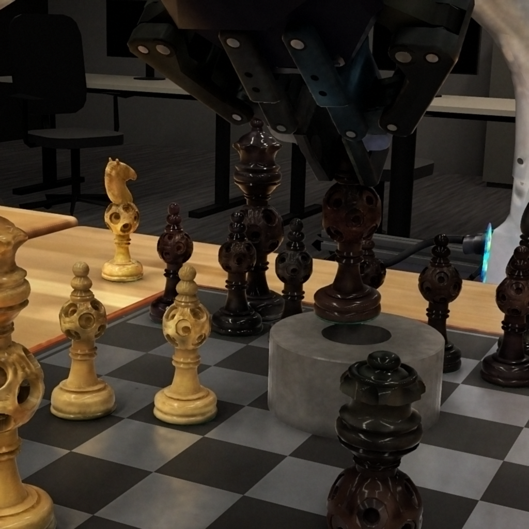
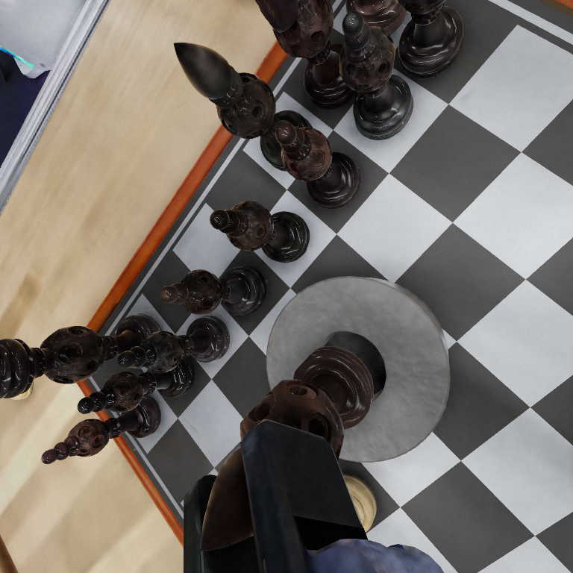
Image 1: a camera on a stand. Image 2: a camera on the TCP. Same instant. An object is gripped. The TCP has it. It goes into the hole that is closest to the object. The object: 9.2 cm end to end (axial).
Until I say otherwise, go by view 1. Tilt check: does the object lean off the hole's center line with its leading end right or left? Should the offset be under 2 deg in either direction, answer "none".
none
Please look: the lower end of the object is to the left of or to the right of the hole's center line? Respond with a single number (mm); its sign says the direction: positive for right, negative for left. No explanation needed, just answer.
-5.0
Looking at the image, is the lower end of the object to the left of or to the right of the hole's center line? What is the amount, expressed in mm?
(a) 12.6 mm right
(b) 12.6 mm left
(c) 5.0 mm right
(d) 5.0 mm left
d
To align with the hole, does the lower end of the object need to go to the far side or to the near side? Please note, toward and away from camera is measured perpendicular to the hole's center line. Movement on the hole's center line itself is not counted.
Near side
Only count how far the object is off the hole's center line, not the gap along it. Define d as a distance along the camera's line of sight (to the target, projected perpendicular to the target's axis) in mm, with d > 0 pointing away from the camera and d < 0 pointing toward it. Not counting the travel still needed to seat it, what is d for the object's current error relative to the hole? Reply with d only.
0.8
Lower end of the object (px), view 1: (346, 313)
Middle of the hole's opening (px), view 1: (356, 333)
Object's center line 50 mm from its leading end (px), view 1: (350, 205)
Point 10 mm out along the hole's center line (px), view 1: (357, 312)
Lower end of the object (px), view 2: (335, 383)
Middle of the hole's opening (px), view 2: (347, 368)
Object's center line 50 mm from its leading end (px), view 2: (292, 438)
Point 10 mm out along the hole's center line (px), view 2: (341, 374)
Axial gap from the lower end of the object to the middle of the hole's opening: 9.2 mm
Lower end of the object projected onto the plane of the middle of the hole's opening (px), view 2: (341, 378)
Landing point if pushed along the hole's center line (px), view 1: (345, 332)
